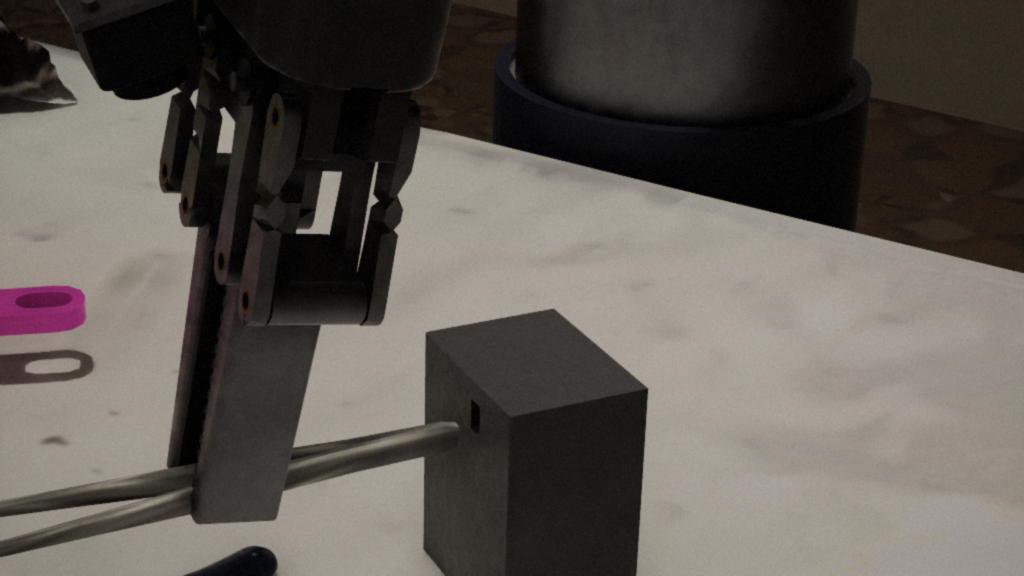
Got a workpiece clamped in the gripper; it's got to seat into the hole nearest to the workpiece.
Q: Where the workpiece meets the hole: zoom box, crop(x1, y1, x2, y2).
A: crop(350, 350, 500, 500)
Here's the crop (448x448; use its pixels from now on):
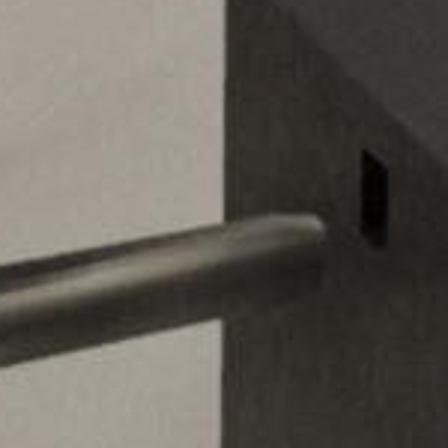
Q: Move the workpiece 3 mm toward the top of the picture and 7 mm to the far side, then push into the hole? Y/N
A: No. That move goes the wrong way. Turn the workpiece 4° counterclockwise, as seen from its back end. Move the workpiece 3 mm toward the top of the picture and 7 mm to the near side. Then push it straight in.
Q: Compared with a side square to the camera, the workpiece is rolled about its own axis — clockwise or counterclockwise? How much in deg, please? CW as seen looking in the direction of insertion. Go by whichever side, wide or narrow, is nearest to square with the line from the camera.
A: Clockwise, 35°
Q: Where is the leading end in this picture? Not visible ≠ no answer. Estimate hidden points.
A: (319, 250)
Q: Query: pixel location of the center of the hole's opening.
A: (374, 202)
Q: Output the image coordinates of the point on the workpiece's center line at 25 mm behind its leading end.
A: (56, 305)
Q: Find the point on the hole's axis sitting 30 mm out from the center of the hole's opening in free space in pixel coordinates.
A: (57, 268)
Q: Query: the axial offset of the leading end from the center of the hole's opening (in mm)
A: 3 mm
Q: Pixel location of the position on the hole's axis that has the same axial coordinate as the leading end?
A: (339, 210)
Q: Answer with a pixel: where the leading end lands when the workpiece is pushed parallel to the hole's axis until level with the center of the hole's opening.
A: (353, 243)
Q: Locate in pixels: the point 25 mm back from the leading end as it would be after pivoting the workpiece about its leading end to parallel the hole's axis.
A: (57, 305)
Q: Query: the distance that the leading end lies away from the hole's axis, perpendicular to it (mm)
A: 7 mm
